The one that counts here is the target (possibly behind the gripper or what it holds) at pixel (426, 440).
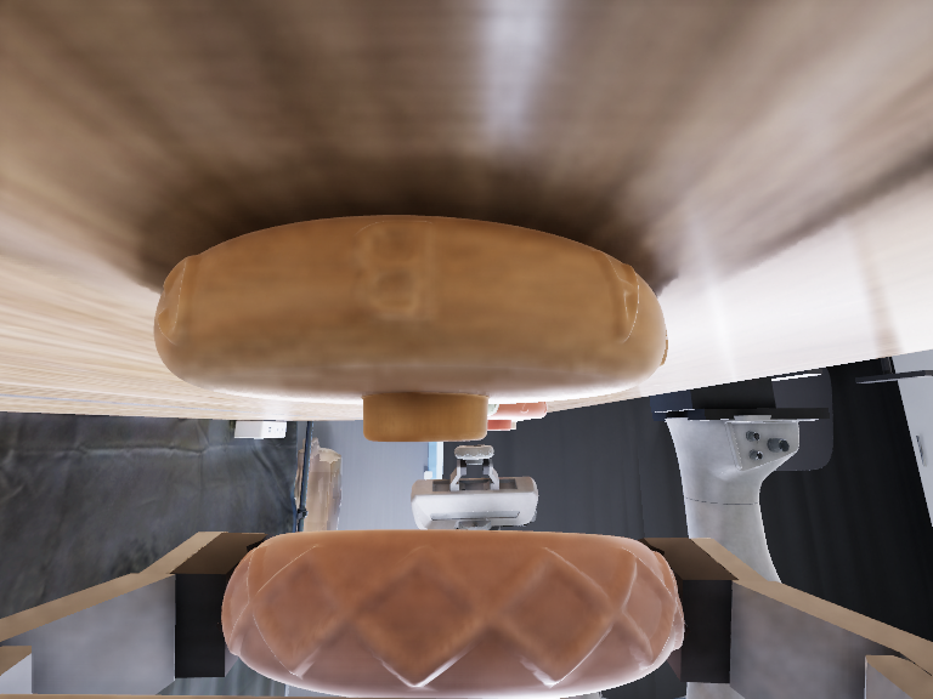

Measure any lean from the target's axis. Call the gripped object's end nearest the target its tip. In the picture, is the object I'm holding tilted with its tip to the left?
No
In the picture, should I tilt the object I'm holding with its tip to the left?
Yes
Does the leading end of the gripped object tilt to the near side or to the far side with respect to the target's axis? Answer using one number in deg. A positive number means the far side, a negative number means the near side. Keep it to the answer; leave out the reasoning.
+17
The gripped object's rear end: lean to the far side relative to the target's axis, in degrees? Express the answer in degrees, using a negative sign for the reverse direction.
-17
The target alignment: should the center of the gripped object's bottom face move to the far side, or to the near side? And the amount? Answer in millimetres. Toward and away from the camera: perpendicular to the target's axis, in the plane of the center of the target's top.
Unclear from this view: probably between 4.0 mm to the near side and 18.0 mm to the far side. I'd look again from closer, or from another side.
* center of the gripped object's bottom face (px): [456, 539]
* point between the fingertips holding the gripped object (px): [456, 564]
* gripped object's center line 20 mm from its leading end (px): [454, 667]
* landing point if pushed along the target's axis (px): [456, 439]
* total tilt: 17°
